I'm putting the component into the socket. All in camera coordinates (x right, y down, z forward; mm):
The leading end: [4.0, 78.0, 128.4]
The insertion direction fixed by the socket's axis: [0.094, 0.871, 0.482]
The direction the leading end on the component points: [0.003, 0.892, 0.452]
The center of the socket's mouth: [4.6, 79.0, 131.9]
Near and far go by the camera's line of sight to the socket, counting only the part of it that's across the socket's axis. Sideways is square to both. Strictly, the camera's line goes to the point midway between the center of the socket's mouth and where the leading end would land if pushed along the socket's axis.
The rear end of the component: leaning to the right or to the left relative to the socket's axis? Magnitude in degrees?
Right, 5°
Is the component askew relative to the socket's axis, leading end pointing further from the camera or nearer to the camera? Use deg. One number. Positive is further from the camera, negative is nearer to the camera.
-2
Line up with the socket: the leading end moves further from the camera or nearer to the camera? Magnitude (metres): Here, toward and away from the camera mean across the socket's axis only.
Further, 0.0026 m
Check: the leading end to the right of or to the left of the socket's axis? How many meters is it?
Left, 0.0007 m
